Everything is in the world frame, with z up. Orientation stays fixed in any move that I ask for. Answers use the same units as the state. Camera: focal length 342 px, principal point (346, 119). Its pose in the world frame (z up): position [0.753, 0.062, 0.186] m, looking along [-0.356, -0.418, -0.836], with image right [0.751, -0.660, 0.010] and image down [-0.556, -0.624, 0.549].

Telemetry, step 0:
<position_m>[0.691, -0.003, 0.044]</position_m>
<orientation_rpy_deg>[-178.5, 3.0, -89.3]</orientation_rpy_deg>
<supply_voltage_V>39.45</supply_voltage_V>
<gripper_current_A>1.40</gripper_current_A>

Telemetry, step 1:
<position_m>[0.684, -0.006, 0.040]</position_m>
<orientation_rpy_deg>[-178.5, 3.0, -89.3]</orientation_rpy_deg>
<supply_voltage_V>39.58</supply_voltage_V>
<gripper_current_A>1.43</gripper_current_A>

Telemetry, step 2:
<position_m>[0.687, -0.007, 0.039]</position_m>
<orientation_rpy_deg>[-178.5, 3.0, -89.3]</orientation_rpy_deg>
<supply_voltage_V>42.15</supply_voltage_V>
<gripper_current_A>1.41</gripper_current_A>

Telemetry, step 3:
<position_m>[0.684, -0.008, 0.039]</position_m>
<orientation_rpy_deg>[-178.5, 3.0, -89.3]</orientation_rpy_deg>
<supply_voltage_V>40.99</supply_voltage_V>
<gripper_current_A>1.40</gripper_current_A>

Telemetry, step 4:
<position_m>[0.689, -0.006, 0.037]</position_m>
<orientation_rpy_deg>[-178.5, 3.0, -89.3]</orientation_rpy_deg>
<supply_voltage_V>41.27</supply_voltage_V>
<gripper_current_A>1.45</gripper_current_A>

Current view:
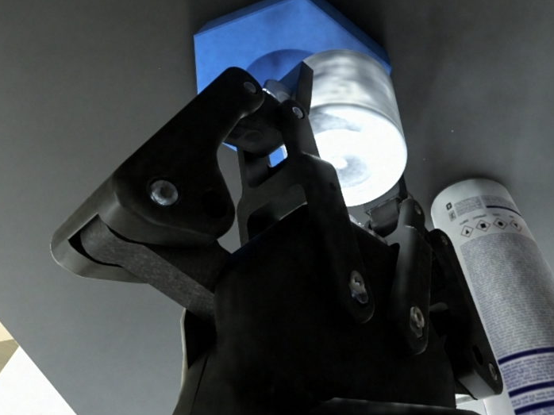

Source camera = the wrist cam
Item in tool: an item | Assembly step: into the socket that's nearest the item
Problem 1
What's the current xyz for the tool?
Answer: [0.689, -0.006, 0.037]
